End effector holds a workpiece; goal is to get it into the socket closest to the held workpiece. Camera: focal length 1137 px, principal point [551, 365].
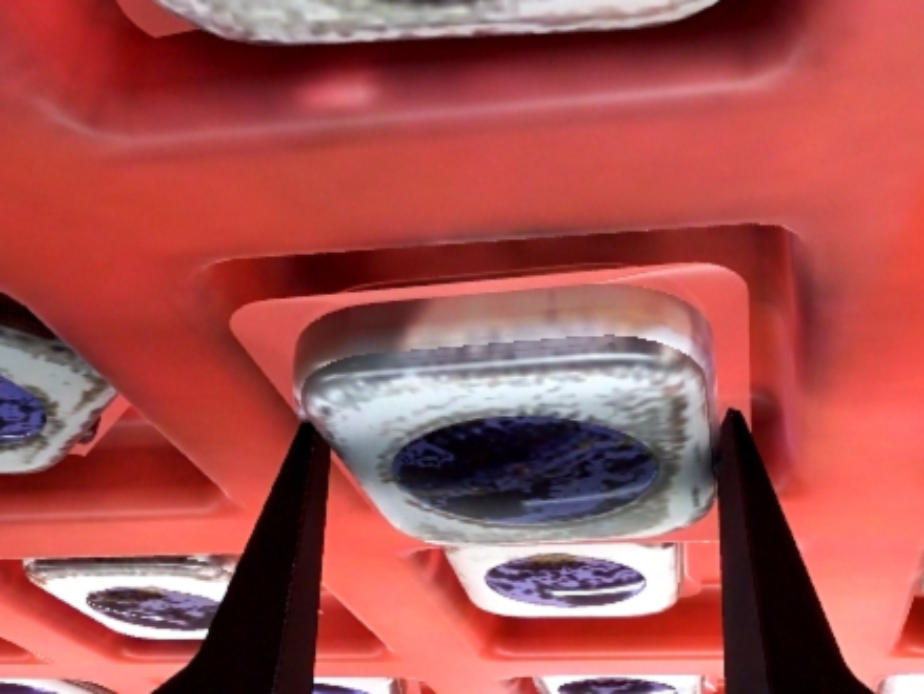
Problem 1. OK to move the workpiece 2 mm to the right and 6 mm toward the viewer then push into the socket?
No. That move goes the wrong way. Shift the workpiece 2 mm to the right and 6 mm away from the viewer. Then push it straight in.
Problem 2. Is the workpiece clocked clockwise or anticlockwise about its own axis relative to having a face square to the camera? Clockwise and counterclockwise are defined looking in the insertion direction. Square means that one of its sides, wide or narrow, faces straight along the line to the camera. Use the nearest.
Anticlockwise
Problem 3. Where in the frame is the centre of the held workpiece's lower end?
[527, 386]
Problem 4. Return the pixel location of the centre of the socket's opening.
[541, 400]
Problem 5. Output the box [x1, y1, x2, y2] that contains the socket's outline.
[170, 220, 825, 510]
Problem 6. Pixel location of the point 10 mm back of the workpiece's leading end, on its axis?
[526, 475]
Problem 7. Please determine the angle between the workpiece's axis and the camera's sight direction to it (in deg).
62°
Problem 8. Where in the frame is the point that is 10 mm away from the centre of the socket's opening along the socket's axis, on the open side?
[537, 486]
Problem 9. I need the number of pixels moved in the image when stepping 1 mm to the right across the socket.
9.3
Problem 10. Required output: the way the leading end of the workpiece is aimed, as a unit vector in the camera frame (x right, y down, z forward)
[0.00, -0.87, 0.49]
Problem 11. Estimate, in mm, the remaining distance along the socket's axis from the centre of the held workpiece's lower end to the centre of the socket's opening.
2 mm
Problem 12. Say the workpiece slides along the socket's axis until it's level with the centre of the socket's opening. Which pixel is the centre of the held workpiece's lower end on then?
[528, 372]
